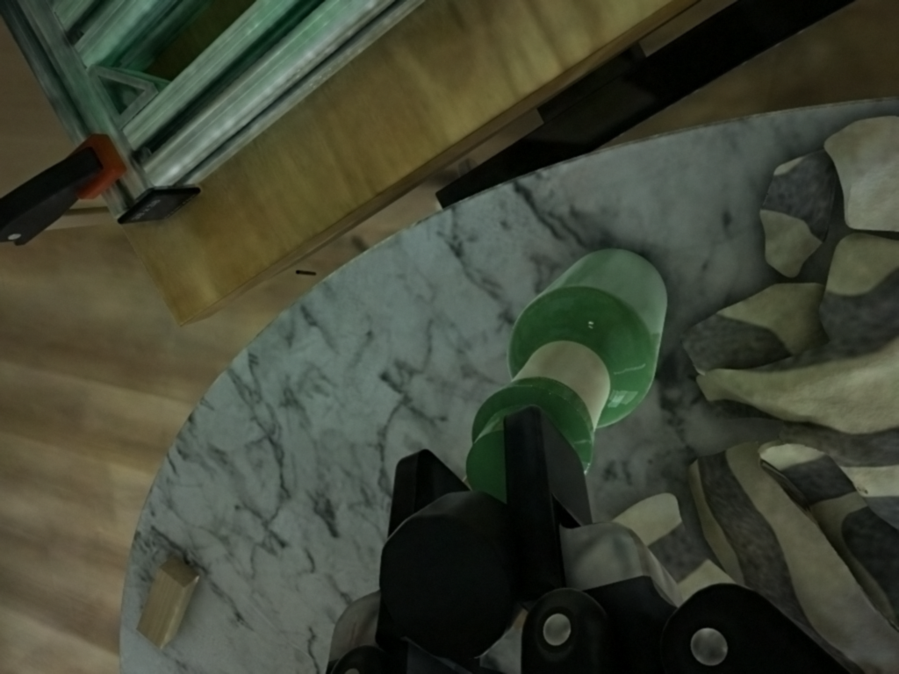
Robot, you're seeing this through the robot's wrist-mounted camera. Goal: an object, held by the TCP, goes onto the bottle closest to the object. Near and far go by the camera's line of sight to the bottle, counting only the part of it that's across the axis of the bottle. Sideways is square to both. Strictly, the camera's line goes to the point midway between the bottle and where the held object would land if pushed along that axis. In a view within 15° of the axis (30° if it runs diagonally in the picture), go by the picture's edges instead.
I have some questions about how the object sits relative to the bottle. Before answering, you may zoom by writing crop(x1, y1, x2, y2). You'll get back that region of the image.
crop(380, 310, 690, 620)
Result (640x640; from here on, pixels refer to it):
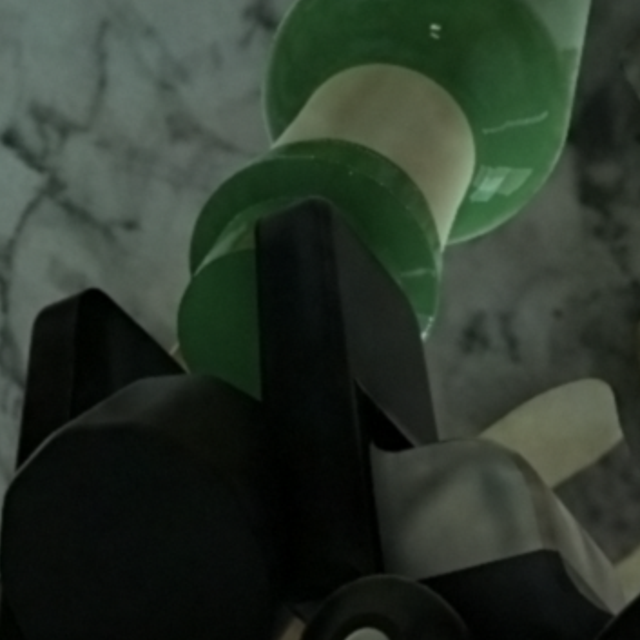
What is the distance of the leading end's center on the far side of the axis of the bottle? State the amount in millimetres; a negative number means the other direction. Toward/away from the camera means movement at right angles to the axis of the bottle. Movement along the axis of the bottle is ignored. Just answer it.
3.1
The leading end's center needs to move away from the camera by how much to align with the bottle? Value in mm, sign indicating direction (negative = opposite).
-3.1
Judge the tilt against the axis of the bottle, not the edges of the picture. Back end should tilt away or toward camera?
away
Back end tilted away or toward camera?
toward
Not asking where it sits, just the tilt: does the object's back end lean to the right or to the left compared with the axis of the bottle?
left
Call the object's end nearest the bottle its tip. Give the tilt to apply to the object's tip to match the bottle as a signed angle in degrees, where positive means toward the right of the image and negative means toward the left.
-8°
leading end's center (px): (199, 503)
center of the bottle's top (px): (271, 343)
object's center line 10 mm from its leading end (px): (151, 552)
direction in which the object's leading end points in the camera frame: [0.41, -0.04, 0.91]
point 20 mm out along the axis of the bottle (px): (207, 453)
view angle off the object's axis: 31°
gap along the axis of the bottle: 22.2 mm
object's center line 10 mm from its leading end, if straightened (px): (157, 579)
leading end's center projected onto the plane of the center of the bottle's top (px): (271, 374)
